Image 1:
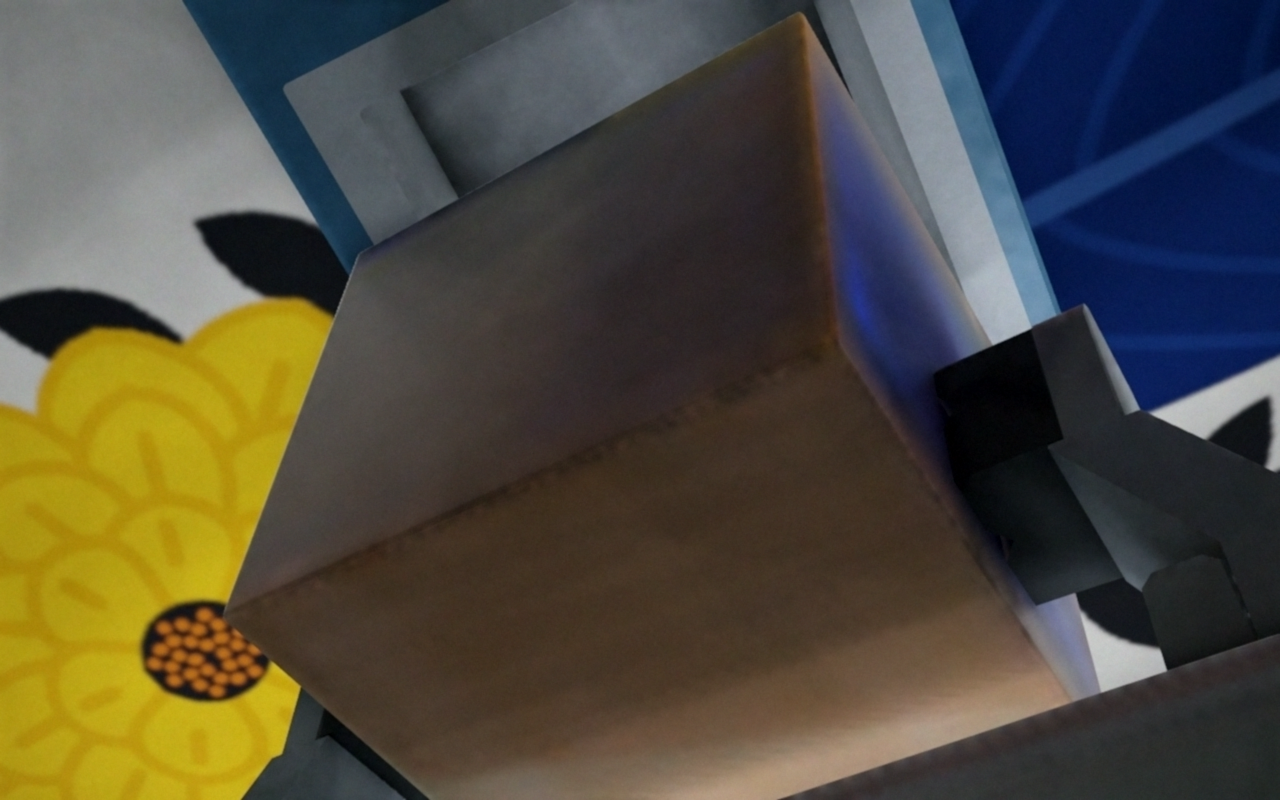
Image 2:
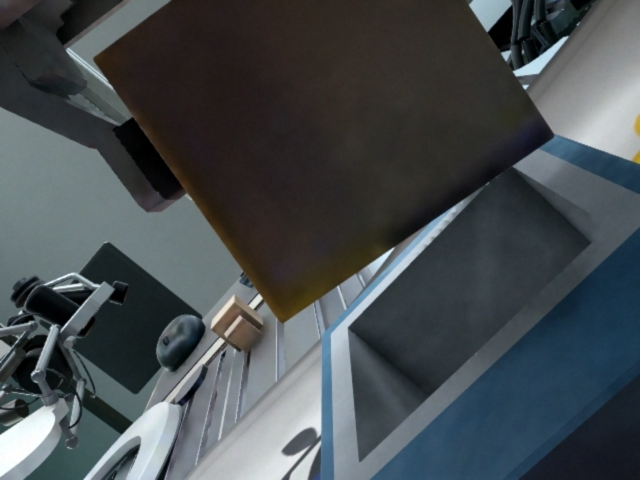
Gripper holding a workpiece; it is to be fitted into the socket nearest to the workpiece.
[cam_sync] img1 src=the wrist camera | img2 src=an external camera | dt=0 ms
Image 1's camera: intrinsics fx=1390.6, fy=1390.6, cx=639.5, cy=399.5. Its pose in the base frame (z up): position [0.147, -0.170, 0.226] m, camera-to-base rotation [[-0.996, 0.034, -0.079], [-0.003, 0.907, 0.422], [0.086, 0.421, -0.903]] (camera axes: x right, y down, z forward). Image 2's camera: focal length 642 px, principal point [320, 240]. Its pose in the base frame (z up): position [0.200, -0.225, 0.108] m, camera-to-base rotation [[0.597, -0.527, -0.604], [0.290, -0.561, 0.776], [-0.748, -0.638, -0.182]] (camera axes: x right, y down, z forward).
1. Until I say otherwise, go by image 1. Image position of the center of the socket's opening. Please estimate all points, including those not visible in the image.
[680, 216]
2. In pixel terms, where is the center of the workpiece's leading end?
[699, 327]
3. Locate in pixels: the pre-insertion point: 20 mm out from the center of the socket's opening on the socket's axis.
[699, 269]
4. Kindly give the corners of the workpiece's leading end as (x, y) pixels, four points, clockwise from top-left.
[356, 252], [801, 8], [1024, 398], [624, 561]
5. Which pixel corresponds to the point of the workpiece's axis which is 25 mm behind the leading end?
[695, 464]
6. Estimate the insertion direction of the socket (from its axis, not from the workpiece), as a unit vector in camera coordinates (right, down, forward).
[-0.09, -0.42, 0.90]
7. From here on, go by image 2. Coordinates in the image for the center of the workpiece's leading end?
[398, 221]
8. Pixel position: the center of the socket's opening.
[445, 289]
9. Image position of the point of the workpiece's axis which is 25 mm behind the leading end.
[334, 128]
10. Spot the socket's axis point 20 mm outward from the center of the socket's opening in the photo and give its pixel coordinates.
[377, 229]
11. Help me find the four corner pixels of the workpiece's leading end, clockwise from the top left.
[297, 276], [478, 151], [557, 136], [281, 325]
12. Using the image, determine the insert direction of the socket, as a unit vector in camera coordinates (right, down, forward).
[0.75, 0.64, 0.18]
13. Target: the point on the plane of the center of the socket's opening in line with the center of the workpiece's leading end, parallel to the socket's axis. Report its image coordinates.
[448, 266]
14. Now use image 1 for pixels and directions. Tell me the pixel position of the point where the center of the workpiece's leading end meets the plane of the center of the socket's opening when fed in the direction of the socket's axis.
[684, 282]
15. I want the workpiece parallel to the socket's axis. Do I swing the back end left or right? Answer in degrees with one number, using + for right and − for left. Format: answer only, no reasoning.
12
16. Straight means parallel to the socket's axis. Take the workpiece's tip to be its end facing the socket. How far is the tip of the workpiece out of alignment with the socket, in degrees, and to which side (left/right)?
12 degrees, right
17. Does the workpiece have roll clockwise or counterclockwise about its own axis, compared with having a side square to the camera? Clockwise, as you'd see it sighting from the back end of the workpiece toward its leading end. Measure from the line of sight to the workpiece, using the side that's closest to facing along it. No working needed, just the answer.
counterclockwise
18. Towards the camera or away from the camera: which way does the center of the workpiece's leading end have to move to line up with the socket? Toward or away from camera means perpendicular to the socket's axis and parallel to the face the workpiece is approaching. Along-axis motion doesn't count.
towards
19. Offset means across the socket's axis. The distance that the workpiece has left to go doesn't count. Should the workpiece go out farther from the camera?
No
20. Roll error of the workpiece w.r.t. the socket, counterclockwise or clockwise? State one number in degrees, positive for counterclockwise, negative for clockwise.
7
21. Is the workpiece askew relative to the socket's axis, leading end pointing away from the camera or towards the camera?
towards
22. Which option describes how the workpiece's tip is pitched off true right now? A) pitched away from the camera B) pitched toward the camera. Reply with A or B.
B
